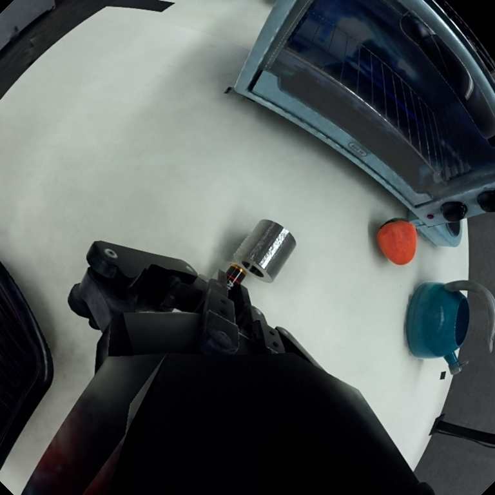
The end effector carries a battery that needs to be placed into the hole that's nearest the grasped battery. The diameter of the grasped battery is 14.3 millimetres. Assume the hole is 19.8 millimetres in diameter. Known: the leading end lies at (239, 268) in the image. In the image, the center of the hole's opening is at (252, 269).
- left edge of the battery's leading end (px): (231, 263)
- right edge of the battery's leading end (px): (247, 274)
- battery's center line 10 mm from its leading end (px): (231, 279)
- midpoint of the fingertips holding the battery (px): (224, 289)
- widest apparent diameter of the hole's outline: 27 px
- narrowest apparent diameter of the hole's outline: 7 px
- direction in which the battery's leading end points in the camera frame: [0.55, -0.77, 0.32]
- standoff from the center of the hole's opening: 4 mm
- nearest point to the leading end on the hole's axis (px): (249, 274)
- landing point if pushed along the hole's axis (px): (242, 264)
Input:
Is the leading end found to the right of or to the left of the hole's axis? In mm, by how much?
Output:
8 mm left
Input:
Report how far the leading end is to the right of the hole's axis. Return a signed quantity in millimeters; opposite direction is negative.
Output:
-8
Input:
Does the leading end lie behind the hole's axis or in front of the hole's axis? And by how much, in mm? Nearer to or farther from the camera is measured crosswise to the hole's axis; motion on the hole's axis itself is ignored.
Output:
Hard to tell from this view: somewhere between 5 mm in front and 8 mm behind. I'd look again from closer, or from another side.
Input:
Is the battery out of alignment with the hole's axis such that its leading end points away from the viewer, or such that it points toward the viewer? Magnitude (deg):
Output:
0°
